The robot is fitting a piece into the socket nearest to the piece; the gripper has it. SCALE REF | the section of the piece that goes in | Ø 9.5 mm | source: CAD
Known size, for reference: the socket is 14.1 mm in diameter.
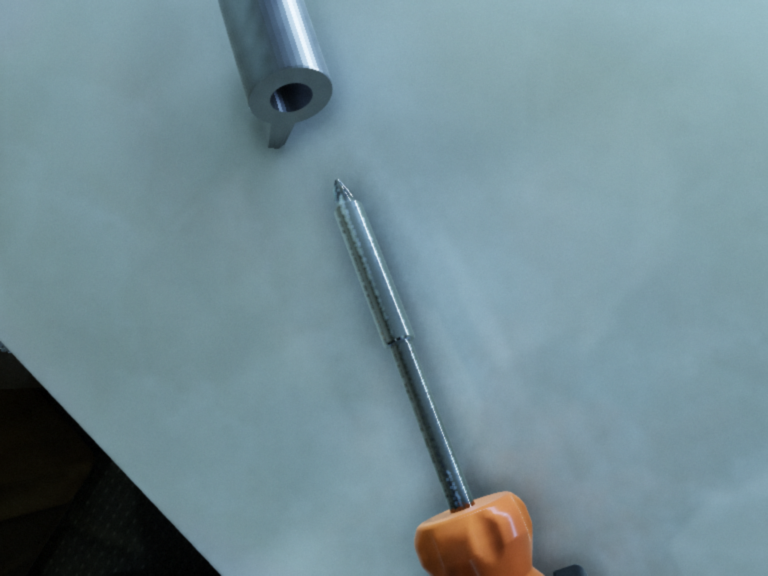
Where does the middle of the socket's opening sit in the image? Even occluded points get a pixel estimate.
[291, 98]

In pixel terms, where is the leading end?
[336, 180]

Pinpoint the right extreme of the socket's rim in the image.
[312, 91]

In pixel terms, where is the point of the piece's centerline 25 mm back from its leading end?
[362, 245]

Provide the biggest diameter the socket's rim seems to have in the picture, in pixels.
43 px

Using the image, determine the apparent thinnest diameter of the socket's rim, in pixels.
28 px

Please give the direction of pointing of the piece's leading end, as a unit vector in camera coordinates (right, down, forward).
[-0.34, -0.87, 0.34]

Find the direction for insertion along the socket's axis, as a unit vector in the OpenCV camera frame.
[-0.31, -0.92, 0.24]

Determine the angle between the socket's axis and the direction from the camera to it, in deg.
54 deg

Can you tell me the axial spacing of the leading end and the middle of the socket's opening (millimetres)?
28.7 mm

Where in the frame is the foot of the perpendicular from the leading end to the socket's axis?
[316, 175]

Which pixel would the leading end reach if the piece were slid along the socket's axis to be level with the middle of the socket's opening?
[312, 105]

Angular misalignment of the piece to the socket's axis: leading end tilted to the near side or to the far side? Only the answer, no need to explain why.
Far side

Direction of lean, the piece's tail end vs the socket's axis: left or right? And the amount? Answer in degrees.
Right, 3 deg

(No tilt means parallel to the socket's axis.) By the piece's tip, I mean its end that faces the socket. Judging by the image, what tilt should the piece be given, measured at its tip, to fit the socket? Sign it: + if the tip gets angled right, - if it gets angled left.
3°

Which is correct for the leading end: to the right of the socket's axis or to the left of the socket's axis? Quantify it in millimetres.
Right, 5.8 mm

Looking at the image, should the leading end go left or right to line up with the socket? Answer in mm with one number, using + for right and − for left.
-5.8

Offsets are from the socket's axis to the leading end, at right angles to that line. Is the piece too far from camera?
Yes

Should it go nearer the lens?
Yes
